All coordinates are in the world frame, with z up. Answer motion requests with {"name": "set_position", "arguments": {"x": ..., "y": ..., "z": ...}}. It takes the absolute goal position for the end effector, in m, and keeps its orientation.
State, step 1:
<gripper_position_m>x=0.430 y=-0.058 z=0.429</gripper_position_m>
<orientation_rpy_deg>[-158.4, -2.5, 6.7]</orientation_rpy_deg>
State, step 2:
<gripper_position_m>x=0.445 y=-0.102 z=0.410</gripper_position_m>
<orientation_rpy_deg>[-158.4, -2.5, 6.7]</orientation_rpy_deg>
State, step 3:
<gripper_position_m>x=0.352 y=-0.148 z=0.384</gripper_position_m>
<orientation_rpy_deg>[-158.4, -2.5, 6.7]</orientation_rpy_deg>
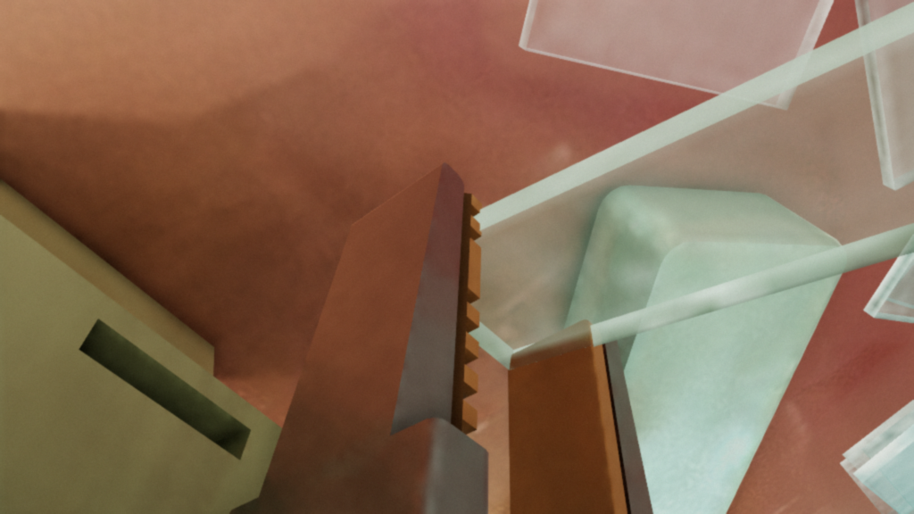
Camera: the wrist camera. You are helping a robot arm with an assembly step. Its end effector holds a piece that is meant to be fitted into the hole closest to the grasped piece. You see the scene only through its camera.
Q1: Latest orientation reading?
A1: [-158.4, -2.5, 6.7]

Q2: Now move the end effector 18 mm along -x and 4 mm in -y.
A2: {"name": "set_position", "arguments": {"x": 0.334, "y": -0.152, "z": 0.384}}

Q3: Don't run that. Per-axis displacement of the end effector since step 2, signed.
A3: x=-0.093 y=-0.046 z=-0.026
